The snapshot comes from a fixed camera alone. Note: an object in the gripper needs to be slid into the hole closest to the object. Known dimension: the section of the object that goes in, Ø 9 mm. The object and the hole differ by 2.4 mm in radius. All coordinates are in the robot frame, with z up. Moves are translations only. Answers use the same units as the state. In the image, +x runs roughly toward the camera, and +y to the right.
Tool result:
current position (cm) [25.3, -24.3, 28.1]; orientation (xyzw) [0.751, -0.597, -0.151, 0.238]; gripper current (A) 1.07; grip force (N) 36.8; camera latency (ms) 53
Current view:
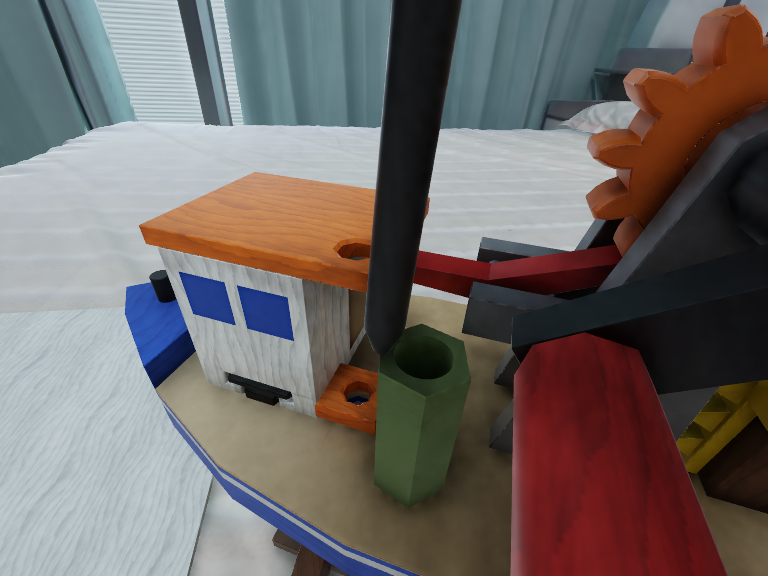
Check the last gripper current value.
1.07 A
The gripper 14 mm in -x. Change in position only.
[-1.4, 0.0, 0.0]
